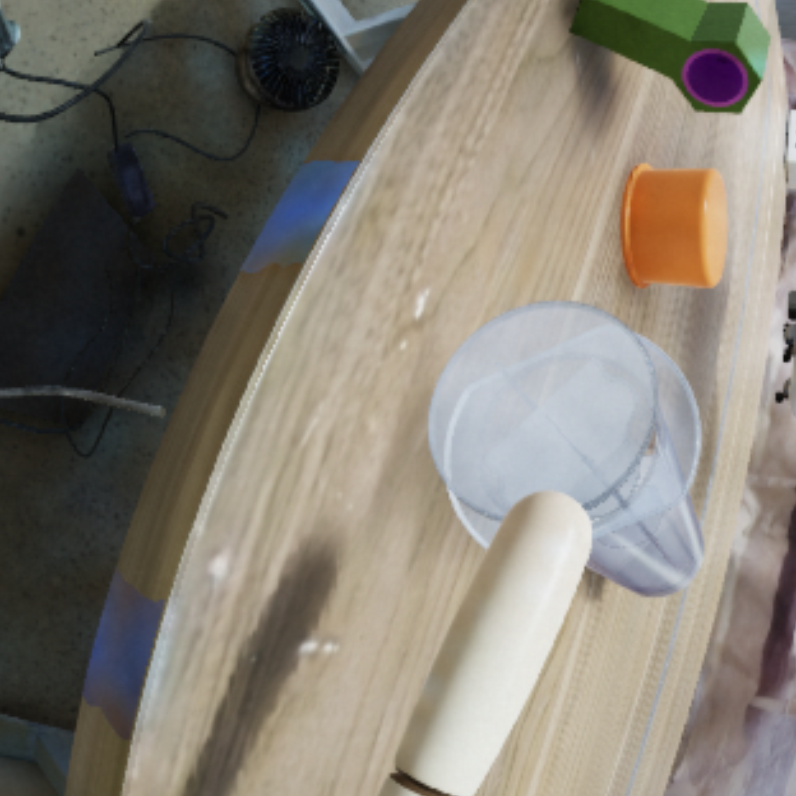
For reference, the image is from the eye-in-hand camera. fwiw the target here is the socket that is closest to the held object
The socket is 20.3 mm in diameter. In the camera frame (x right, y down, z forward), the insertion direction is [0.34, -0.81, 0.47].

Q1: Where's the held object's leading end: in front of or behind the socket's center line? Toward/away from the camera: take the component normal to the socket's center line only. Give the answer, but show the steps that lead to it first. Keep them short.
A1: Leading end at (564, 497), socket at (714, 78)
Gap along the axis ≈ 165.2 mm
Pushed straight in, it lands at (717, 71)
Its miss has a component of 7.9 px toward the viewer
Scale that way ≈ 2.37 px/mm
Offset = 7.9 / 2.37 = 3.3 mm
Final answer: in front
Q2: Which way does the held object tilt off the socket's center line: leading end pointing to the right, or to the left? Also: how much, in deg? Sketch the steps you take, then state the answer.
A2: Leading end at (564, 497)
30 mm back along its center line: (494, 650)
If it were straight, that would be at (503, 654)
The difference has a component of 9.8 px to the left
At about 6.07 px/mm, that's 9.8 / 6.07 = 1.6 mm
Its tail end leans asin(1.6 / 30) = 3° that way, so its leading end points to the right
Final answer: 3 degrees right
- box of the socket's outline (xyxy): [687, 53, 743, 102]
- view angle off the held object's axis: 69 degrees
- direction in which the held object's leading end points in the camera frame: [0.39, -0.79, 0.48]
